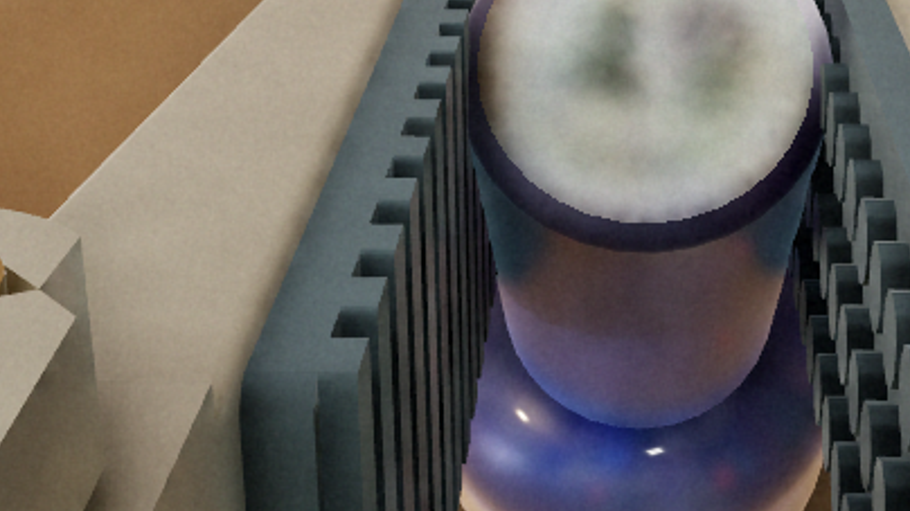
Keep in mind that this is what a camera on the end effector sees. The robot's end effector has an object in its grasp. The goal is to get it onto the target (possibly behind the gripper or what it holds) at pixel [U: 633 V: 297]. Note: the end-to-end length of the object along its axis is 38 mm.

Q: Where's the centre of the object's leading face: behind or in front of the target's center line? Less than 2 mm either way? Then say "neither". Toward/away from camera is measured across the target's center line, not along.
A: neither
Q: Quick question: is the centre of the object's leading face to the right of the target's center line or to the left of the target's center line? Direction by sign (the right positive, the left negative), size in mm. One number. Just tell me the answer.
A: 0.3
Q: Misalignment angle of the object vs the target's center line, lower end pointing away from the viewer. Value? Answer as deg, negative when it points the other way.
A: 1
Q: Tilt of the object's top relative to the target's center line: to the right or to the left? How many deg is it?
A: 0 degrees
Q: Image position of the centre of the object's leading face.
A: (638, 300)
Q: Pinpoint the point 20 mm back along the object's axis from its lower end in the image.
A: (641, 195)
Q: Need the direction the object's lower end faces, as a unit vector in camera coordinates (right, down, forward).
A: [0.01, 0.32, 0.95]
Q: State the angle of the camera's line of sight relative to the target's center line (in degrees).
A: 17
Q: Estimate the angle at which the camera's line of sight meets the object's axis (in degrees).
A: 16
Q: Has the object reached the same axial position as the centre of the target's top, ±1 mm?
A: yes
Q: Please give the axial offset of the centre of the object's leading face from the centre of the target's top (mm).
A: 0.9
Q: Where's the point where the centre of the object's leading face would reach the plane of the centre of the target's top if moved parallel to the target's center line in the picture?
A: (638, 304)
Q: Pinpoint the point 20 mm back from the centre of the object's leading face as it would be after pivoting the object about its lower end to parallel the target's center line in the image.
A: (639, 187)
